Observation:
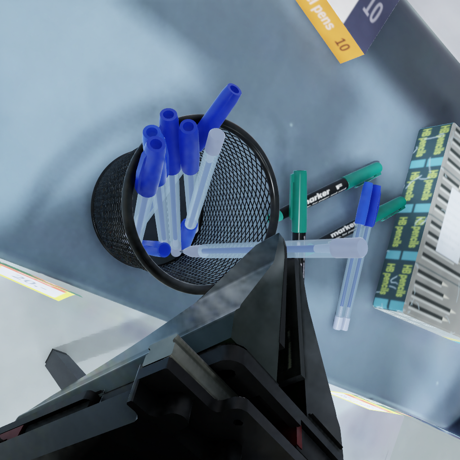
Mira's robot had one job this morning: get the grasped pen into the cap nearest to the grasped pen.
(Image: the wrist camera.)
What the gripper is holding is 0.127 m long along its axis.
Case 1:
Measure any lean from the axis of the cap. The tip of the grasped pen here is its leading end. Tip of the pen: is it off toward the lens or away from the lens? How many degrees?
Toward the lens, 3°
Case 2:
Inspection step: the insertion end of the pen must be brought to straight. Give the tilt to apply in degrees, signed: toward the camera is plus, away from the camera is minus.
-3°
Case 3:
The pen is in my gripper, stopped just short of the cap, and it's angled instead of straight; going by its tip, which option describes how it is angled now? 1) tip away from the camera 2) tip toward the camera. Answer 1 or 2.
2
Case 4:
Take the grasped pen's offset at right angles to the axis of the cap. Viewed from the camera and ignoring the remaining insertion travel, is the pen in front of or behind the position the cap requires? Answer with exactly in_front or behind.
behind
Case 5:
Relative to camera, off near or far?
Far
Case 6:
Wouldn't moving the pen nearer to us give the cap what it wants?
Yes
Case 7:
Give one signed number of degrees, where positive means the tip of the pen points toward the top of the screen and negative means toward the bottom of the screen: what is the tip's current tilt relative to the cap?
-5
